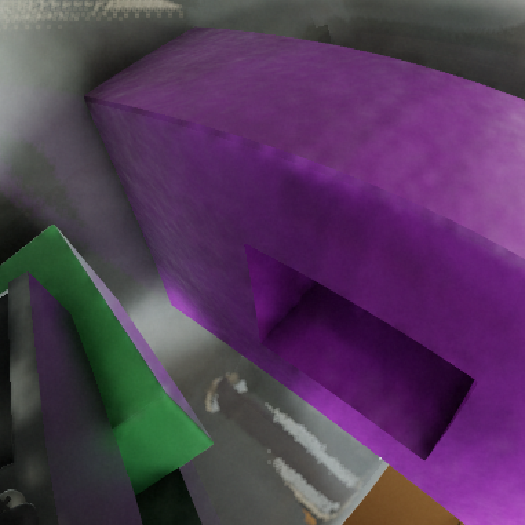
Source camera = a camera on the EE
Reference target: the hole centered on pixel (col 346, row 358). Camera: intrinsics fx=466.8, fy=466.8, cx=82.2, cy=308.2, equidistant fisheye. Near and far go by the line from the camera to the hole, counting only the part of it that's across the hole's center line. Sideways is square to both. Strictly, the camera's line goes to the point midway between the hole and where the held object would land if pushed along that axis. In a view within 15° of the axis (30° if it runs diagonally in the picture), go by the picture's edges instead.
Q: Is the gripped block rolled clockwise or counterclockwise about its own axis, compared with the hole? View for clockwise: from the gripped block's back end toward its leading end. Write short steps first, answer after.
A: Across its leading end, its midline runs from [87, 263] to [194, 422]
Matched to the hole, that would run from [89, 266] to [193, 421]
So it's rolled about 2° clockwise
Final answer: clockwise

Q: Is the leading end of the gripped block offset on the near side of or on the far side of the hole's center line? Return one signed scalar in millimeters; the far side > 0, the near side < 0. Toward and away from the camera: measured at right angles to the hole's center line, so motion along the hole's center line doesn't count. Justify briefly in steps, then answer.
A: Leading end at [134, 331], hole at [346, 358]
Gap along the axis ≈ 22.4 mm
Pushed straight in, it lands at [226, 246]
Its miss has a component of 3.7 px to the far side
Scale that way ≈ 2.71 px/mm
Offset = 3.7 / 2.71 = 1.4 mm
Final answer: 1.4

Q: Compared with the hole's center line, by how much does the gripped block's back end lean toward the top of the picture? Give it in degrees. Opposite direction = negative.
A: 8

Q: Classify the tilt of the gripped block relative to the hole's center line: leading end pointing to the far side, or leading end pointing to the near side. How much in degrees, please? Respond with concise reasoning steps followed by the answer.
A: If it were straight, the gripped block would be seen about 79° from end-on
It's seen about 93° from end-on
Its back end leans 93 - 79 = 14° to the far side, so its leading end points to the near side
Final answer: near side, 14 deg

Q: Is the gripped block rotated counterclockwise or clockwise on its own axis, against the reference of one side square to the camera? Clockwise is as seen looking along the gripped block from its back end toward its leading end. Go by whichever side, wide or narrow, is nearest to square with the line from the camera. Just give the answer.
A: counterclockwise

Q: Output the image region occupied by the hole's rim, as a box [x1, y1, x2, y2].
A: [243, 242, 478, 461]

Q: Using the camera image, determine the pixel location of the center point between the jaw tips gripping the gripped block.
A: [46, 359]

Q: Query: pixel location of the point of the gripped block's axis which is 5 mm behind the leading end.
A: [109, 350]

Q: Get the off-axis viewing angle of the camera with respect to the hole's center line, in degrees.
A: 63 deg

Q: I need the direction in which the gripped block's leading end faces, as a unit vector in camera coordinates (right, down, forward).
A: [0.79, -0.60, -0.12]

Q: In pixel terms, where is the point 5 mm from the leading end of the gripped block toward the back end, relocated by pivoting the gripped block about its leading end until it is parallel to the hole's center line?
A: [111, 352]

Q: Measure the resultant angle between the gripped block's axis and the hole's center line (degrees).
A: 16 deg
